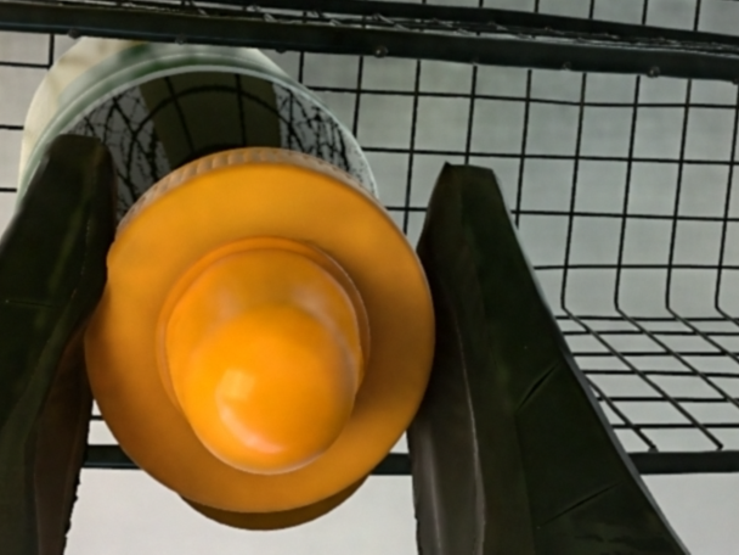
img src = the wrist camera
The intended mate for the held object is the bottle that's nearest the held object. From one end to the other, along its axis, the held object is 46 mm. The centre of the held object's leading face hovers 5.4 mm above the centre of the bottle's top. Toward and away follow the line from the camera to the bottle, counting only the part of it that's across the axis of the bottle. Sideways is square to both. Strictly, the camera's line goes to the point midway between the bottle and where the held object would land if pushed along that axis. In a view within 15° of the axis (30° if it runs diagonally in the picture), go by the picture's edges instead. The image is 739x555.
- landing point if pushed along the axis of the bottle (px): (250, 292)
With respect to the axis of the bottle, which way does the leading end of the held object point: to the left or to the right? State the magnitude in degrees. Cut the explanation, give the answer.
right, 2 degrees
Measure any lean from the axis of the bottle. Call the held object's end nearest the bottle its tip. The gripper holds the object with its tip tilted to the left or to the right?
The tip is tilted to the right.
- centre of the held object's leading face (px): (258, 308)
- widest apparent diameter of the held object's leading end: 328 px
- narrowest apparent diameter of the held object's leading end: 319 px
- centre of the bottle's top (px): (275, 416)
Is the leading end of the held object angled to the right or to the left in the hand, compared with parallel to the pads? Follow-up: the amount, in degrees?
0 degrees
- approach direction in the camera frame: [-0.25, -0.16, 0.96]
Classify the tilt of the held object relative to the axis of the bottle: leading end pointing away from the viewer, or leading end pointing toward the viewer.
away
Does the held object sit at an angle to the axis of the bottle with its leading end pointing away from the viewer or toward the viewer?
away
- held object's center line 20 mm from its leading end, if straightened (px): (293, 381)
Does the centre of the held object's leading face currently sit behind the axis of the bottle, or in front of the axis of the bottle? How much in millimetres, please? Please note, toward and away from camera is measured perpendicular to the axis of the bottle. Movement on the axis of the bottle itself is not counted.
in front, 13.4 mm
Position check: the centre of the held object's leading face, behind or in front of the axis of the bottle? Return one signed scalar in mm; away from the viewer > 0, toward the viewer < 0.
-13.4
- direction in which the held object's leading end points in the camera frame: [-0.14, 0.02, 0.99]
